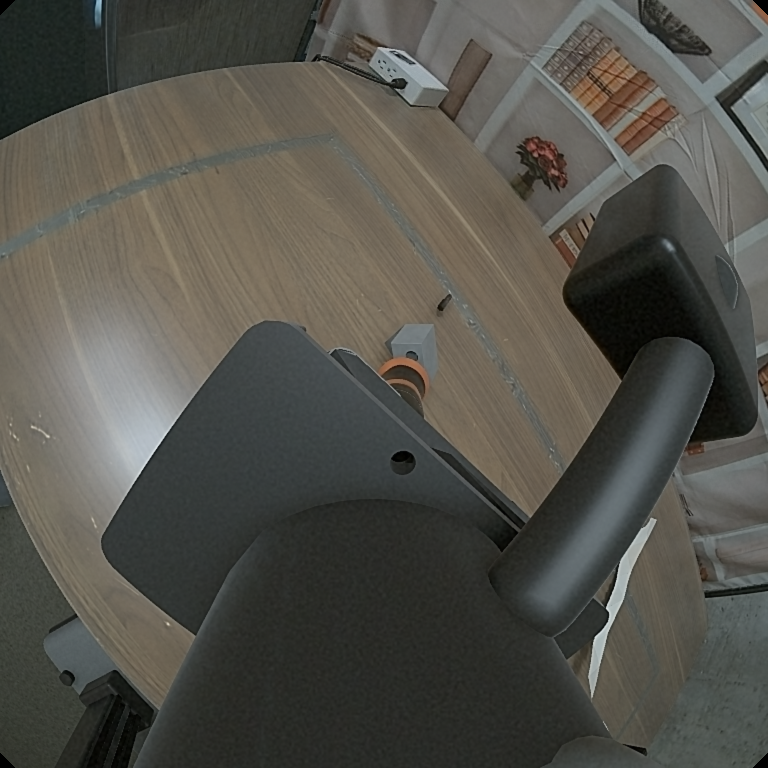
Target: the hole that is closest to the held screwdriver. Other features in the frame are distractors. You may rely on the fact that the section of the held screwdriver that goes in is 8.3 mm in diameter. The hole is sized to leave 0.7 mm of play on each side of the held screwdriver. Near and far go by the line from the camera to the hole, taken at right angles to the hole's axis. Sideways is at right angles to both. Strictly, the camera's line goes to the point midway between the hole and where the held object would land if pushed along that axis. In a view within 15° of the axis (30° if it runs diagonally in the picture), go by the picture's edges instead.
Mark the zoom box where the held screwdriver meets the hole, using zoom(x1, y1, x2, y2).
zoom(350, 320, 450, 420)
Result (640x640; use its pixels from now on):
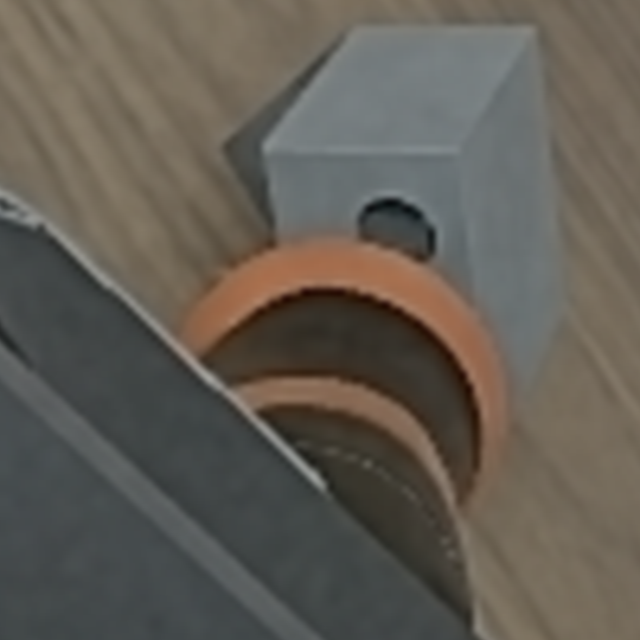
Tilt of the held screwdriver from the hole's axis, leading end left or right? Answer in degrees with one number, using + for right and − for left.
-4.0
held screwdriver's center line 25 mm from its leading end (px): (368, 311)
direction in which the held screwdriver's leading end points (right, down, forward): [0.18, -0.37, 0.91]
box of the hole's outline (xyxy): [356, 198, 435, 272]
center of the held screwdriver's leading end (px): (394, 239)
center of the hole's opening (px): (395, 235)
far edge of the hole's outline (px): (377, 264)
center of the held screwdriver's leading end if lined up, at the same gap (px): (393, 240)
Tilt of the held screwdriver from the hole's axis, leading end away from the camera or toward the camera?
away
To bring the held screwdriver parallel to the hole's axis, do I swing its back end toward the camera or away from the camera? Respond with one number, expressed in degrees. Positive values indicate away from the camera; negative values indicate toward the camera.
15.7
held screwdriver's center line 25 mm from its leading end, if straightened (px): (325, 350)
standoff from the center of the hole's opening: 1 mm
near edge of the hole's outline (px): (414, 206)
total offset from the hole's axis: 0 mm
